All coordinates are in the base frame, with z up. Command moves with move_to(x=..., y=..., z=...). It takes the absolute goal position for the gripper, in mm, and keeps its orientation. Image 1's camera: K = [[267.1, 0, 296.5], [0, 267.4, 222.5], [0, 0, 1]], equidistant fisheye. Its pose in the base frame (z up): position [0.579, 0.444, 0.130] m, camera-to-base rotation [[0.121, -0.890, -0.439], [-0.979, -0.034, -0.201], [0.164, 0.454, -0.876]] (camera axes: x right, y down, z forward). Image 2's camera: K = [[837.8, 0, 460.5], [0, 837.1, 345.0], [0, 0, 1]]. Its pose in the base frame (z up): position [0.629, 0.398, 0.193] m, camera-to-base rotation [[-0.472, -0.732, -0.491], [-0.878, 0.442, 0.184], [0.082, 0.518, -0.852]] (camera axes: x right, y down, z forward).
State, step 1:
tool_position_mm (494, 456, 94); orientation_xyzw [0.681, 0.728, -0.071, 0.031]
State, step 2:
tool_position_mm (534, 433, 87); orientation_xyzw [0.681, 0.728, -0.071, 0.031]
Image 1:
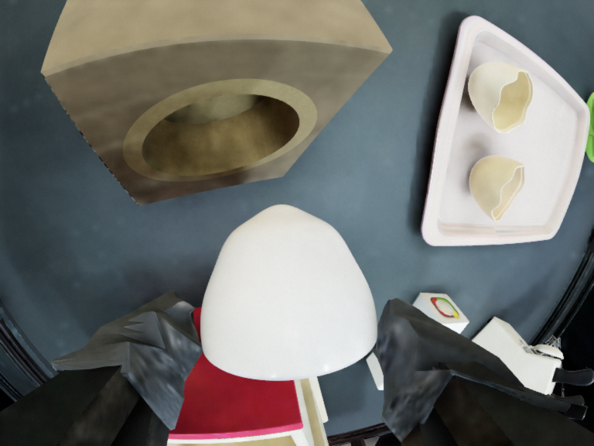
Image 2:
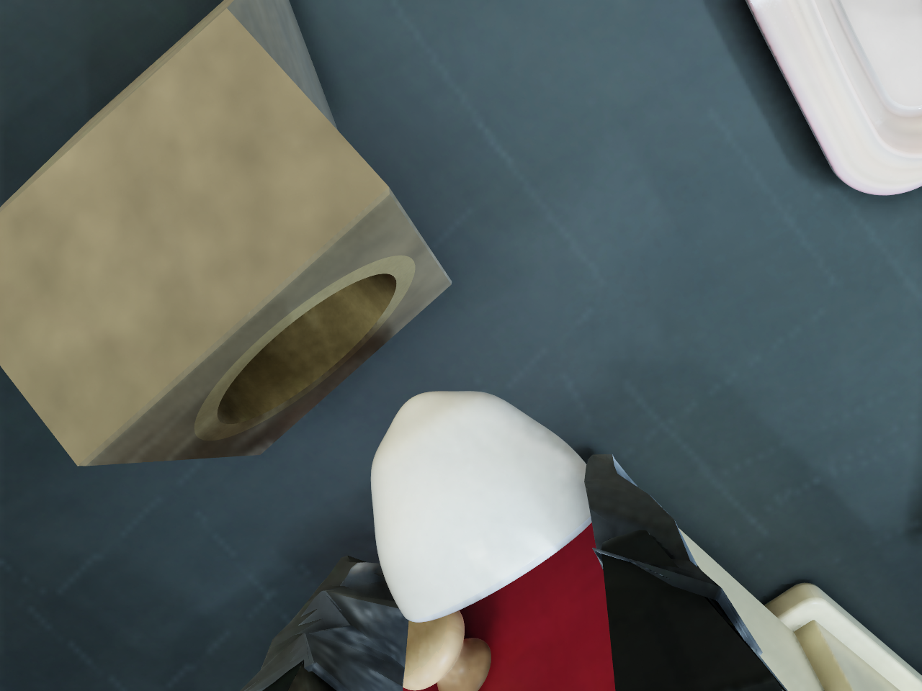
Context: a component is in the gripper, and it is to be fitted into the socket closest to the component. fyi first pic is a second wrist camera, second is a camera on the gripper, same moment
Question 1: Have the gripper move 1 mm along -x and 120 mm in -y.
move_to(x=533, y=313, z=87)
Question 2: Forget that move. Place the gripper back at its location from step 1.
move_to(x=494, y=456, z=94)
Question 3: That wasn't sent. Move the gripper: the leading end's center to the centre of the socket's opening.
move_to(x=545, y=447, z=75)
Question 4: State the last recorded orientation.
[0.681, 0.728, -0.071, 0.031]
